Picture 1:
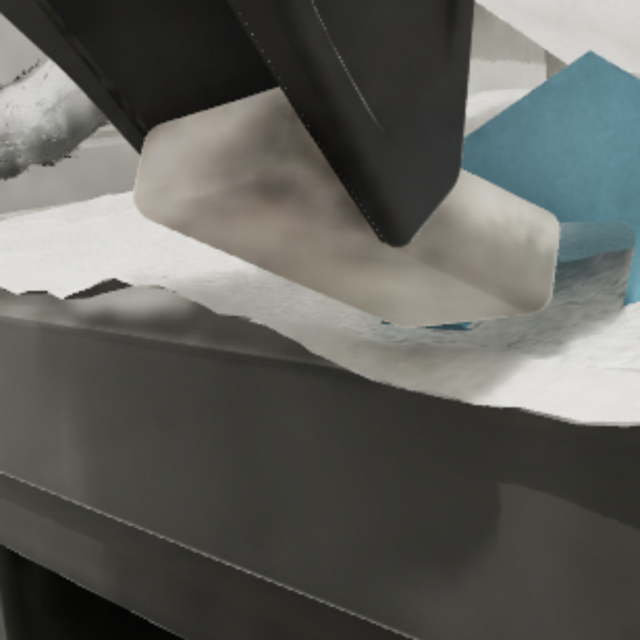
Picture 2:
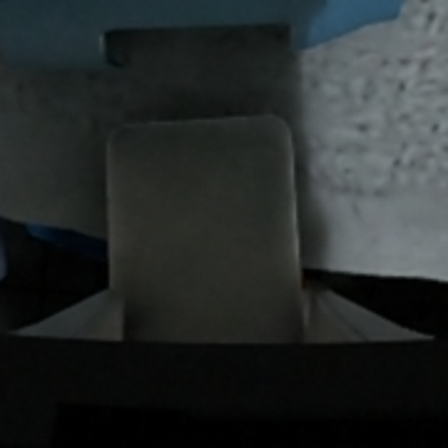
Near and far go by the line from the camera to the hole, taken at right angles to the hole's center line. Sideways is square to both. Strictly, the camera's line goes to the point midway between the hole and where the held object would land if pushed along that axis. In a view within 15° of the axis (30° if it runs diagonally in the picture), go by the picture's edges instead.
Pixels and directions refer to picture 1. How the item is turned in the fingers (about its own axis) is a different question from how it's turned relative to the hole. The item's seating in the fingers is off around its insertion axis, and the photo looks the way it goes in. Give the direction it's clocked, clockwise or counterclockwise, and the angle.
counterclockwise, 7°
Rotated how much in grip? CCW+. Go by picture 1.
+7°
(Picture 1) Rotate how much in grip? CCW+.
-7°
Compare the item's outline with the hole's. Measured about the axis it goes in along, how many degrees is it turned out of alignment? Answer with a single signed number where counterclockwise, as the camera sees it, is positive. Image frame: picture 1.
+7 degrees
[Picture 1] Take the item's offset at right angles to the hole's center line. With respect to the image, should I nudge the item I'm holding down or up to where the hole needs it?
up
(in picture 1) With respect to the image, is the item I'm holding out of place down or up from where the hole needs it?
down
